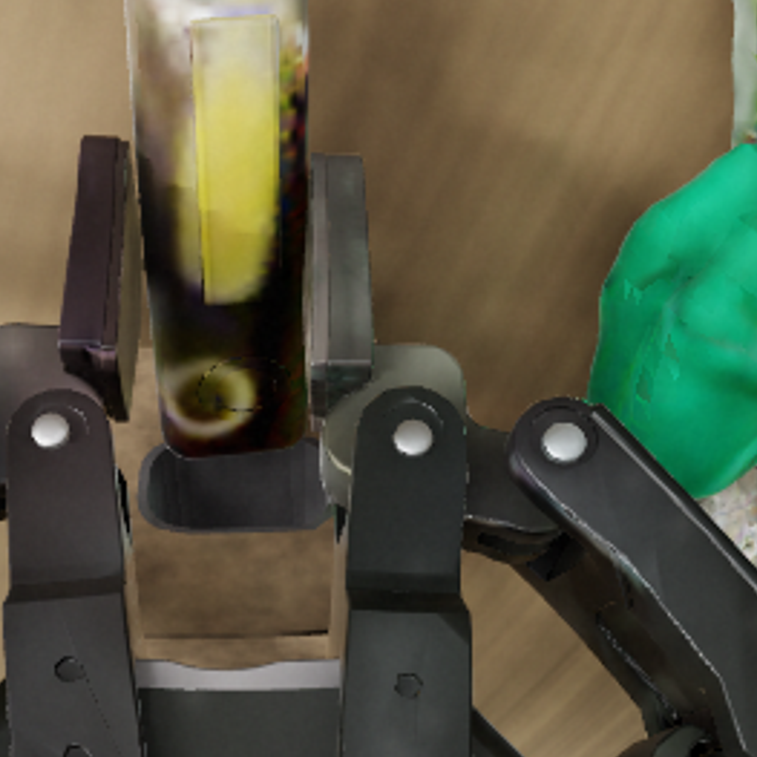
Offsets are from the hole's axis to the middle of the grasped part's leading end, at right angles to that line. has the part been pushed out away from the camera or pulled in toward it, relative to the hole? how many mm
pushed out away from the camera, 9.2 mm
